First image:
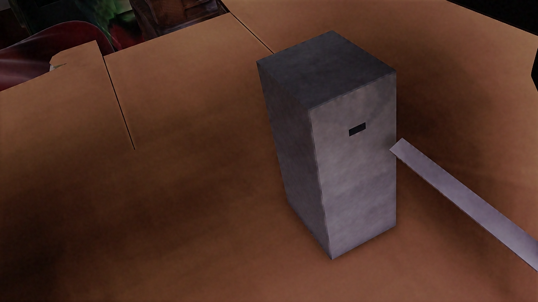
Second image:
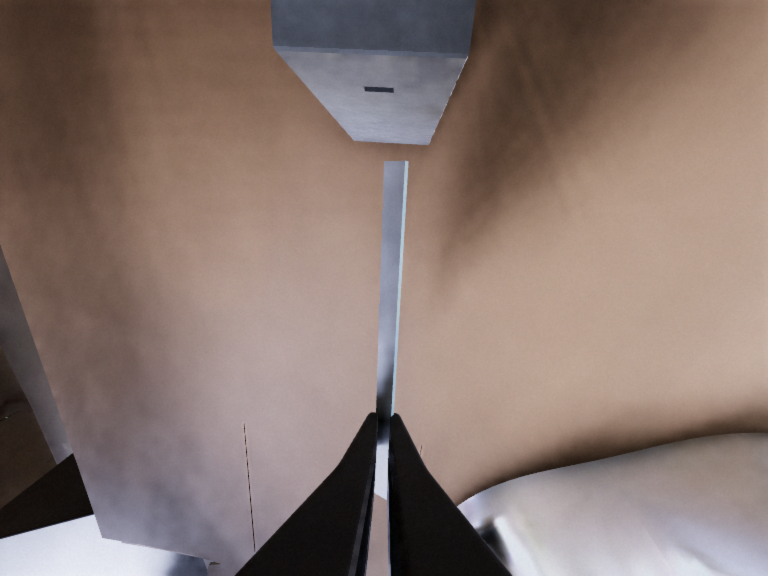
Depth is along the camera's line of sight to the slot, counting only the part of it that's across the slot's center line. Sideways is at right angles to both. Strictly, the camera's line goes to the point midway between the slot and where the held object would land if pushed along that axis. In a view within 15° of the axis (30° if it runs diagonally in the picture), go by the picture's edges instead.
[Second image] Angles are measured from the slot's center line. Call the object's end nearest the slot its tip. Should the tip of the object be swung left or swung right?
It should be swung right.
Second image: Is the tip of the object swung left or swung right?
It's swung left.
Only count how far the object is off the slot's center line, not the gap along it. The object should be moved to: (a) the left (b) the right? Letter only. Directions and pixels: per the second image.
a
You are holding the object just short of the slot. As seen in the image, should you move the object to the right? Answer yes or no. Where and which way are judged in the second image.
No
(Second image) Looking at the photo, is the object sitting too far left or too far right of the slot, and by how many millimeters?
Too far right, 5 mm
